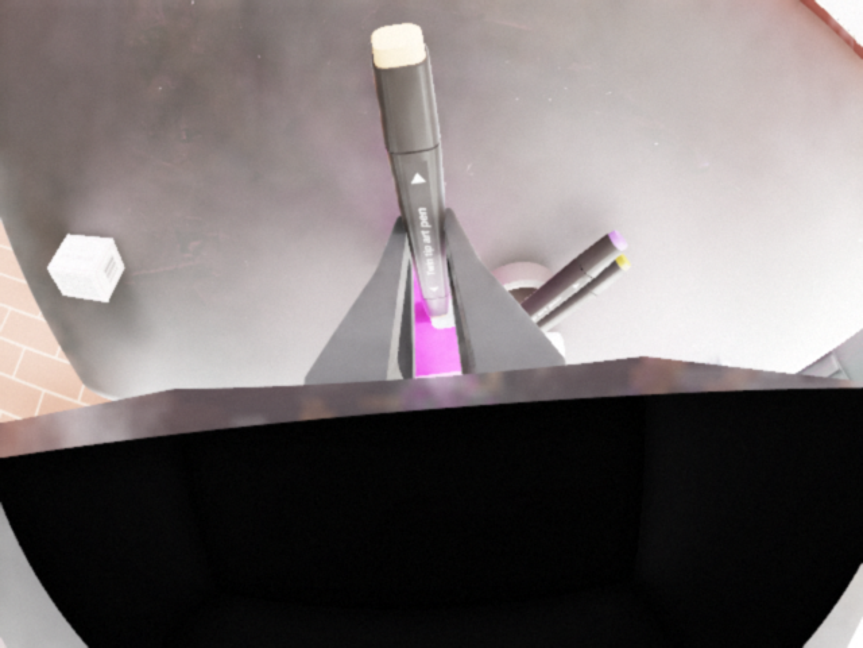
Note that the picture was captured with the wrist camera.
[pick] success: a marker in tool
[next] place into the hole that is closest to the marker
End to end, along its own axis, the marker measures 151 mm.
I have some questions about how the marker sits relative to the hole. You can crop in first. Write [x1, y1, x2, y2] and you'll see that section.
[390, 190, 530, 330]
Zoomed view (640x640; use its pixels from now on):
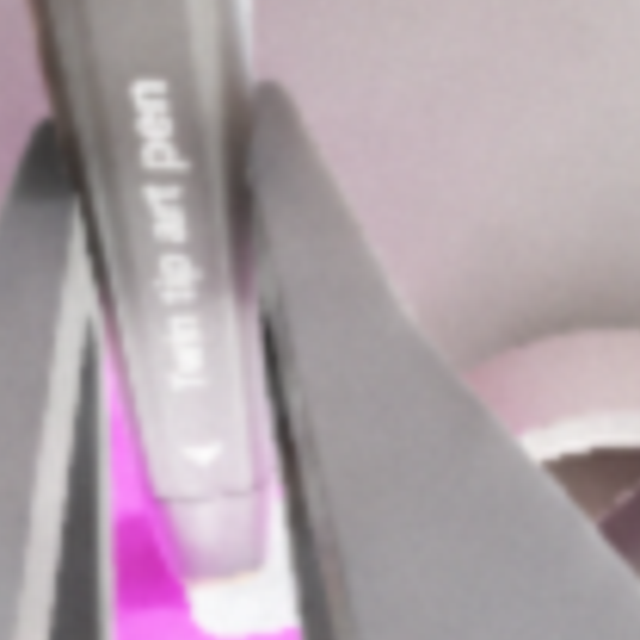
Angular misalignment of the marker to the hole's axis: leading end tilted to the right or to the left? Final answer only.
left
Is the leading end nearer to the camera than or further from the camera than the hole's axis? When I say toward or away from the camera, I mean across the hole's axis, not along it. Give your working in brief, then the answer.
Leading end at (217, 546), hole at (262, 566)
Gap along the axis ≈ 2.5 mm
Pushed straight in, it lands at (221, 559)
Its miss has a component of 17.4 px further from the camera
Scale that way ≈ 7.07 px/mm
Offset = 17.4 / 7.07 = 2.5 mm
Answer: further
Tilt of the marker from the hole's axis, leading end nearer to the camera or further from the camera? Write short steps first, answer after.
If it were straight, the marker would be seen about 37° from end-on
It's seen about 22° from end-on
Its rear end leans 37 - 22 = 15° nearer to the camera, so its leading end points further from the camera
Answer: further
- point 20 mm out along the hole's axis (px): (235, 457)
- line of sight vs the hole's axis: 36°
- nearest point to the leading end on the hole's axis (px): (259, 553)
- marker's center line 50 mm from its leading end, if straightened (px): (129, 234)
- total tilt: 15°
